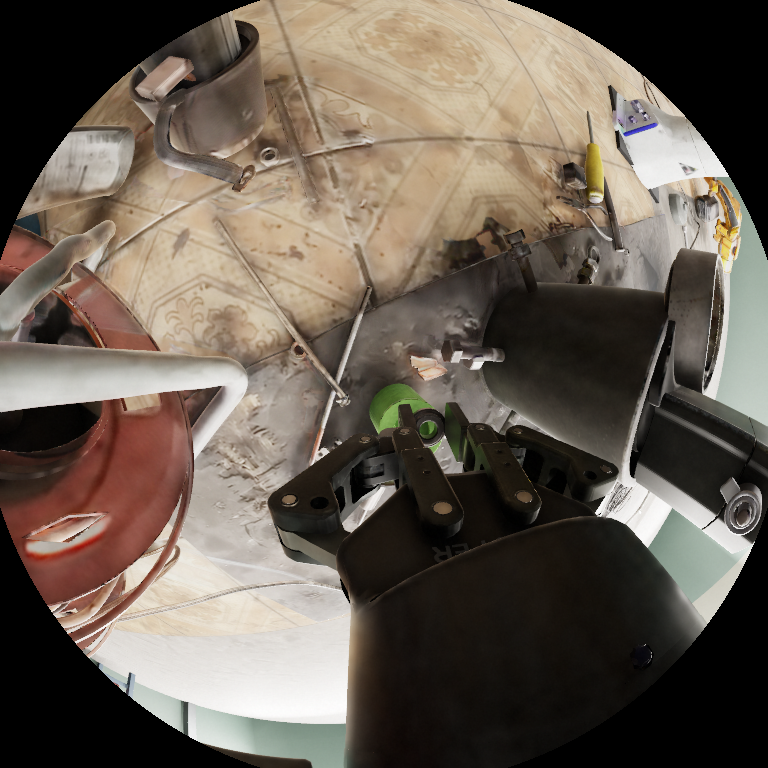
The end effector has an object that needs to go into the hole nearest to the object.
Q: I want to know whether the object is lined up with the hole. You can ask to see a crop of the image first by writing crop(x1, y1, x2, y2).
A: crop(370, 390, 470, 490)
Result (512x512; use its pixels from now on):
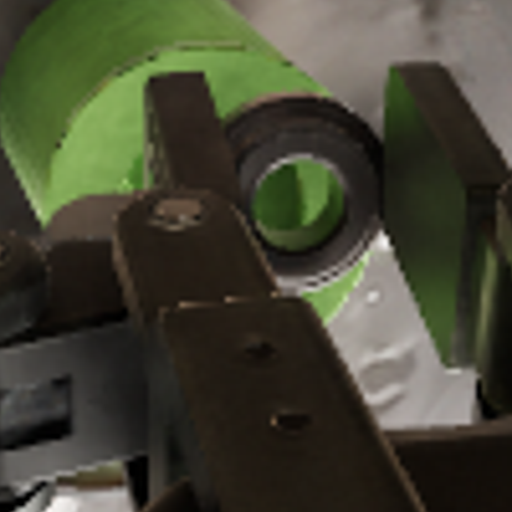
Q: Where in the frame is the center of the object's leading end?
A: (285, 187)
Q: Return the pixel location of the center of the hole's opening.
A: (211, 213)
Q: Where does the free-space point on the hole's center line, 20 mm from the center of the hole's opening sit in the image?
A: (223, 242)
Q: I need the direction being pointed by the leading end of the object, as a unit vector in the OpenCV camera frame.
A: [-0.02, -0.07, 1.00]
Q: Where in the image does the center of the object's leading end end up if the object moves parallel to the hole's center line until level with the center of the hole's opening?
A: (273, 171)
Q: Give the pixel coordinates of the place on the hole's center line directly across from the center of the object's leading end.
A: (219, 232)
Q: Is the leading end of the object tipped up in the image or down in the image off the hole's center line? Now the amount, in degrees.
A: Up, 3.8°
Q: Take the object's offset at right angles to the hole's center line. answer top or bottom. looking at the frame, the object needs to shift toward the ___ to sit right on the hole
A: bottom
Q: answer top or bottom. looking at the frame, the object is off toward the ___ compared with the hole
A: top
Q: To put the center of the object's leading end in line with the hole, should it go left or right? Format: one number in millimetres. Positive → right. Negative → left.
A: -8.4
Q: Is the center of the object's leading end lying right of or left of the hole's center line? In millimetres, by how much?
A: Right, 8.4 mm
